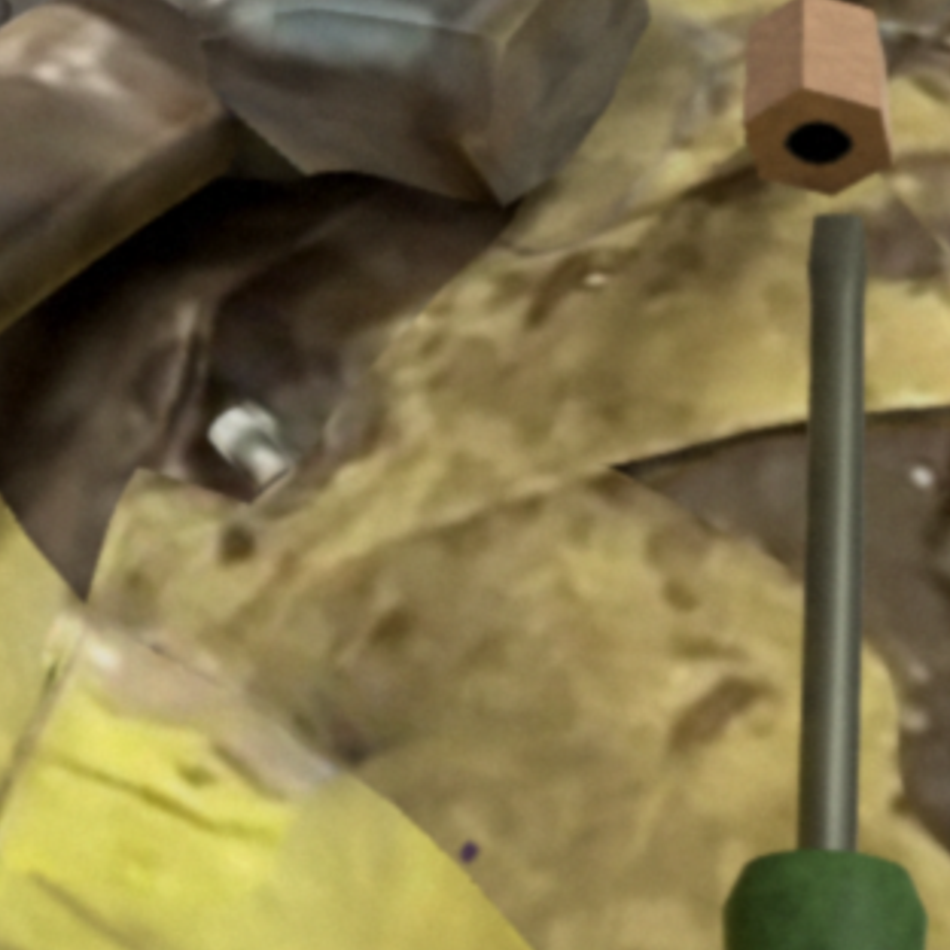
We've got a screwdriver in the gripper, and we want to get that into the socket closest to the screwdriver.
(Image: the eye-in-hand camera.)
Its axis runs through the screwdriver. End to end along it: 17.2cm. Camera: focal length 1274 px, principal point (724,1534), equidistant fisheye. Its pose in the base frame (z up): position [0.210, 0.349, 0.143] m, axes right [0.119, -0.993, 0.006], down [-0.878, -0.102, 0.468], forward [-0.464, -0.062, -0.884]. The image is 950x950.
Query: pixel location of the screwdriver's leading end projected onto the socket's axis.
(819,243)

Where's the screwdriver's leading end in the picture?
(837,216)

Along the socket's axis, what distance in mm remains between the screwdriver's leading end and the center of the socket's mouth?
22.5 mm

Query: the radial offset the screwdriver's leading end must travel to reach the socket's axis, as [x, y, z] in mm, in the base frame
[-1.7, 1.3, -3.5]

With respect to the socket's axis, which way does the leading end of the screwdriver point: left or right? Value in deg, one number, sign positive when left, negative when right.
-1

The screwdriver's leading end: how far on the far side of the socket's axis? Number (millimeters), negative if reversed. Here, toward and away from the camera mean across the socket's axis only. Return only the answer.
-3.7

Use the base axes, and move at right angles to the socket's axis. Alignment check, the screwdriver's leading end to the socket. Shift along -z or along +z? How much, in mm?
3.5 mm -z

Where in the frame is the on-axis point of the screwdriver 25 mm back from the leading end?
(836,395)

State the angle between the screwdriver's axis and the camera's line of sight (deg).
44

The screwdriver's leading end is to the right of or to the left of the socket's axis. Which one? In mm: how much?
1.8 mm right

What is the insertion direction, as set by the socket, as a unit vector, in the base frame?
[0.90, 0.07, -0.43]

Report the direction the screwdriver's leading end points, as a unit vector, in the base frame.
[0.97, 0.08, -0.25]

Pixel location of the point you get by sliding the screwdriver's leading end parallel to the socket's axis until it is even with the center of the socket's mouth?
(835,118)

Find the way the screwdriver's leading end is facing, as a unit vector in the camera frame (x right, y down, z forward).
[0.04, -0.97, -0.24]

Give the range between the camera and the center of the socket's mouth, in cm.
16.2 cm

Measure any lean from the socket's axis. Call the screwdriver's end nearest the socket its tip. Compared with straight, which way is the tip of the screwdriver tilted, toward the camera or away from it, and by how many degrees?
Toward the camera, 11°

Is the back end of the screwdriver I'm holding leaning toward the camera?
No.

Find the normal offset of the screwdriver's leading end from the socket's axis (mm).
4.1
